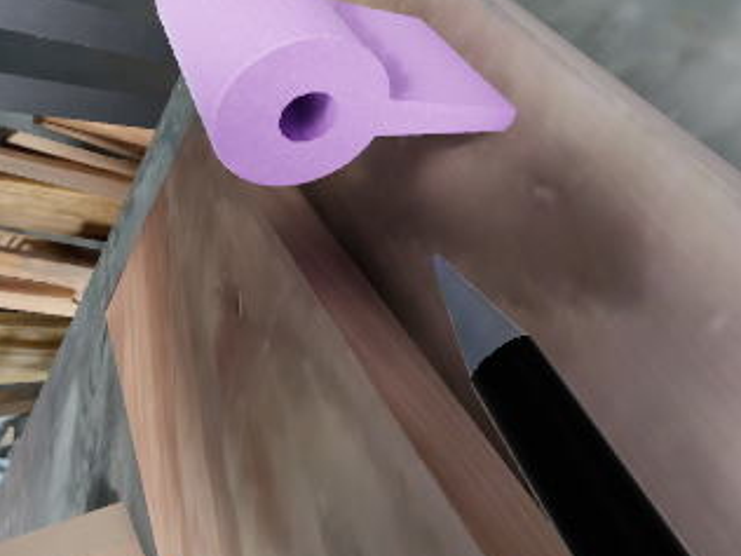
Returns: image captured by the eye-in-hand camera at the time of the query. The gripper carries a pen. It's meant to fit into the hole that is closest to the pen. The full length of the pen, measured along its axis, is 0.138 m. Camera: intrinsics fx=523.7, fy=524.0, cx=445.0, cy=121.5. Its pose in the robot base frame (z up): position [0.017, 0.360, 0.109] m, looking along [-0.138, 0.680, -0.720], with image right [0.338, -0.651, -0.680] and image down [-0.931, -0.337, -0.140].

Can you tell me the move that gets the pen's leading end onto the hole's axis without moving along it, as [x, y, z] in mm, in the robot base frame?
[-1.4, 0.4, 3.8]

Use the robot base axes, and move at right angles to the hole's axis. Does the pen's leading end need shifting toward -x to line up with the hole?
yes

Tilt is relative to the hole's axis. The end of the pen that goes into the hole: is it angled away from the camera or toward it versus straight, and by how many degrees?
Away from the camera, 4°

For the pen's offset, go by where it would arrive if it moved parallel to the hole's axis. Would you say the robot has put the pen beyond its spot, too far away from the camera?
Yes

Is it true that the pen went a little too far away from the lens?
Yes

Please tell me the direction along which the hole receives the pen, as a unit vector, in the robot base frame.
[0.29, 0.96, 0.00]
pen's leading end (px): [434, 257]
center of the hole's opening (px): [309, 117]
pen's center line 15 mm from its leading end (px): [508, 370]
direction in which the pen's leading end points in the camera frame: [-0.49, -0.56, 0.66]
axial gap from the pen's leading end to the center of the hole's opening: 28.6 mm
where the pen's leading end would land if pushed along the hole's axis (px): [335, 113]
